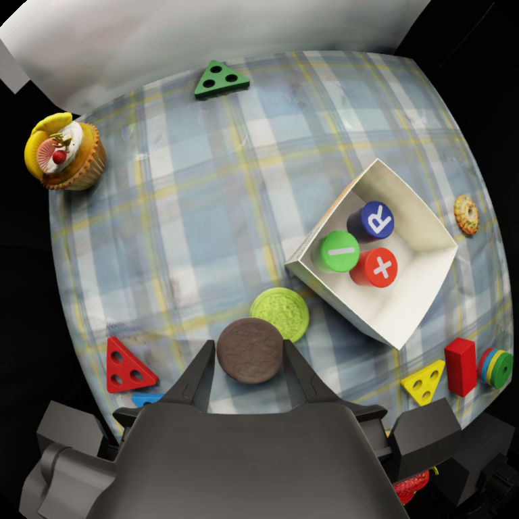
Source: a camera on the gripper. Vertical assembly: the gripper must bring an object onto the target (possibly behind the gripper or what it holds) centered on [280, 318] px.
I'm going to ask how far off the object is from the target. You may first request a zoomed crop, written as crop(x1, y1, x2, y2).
crop(150, 250, 320, 420)
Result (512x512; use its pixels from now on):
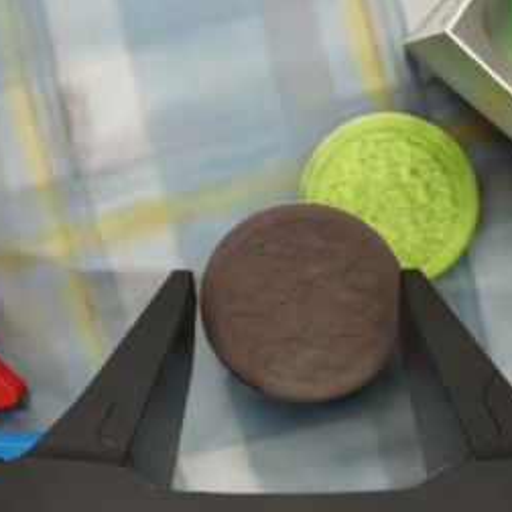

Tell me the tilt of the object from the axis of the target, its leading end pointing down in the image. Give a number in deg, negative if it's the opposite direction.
8

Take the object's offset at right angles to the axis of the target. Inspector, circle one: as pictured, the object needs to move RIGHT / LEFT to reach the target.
Right

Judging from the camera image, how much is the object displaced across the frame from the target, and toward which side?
21.4 mm toward the left

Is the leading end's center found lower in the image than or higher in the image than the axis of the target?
lower

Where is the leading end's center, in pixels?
[303, 300]

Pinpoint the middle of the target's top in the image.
[391, 204]

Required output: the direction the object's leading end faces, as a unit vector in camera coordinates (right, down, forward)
[-0.04, 0.20, 0.98]

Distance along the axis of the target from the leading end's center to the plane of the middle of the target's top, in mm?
Hard to tell when looking along the axis: about 10 to 29 mm. A side view would settle it.

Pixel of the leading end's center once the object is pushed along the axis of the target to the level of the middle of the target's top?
[303, 279]
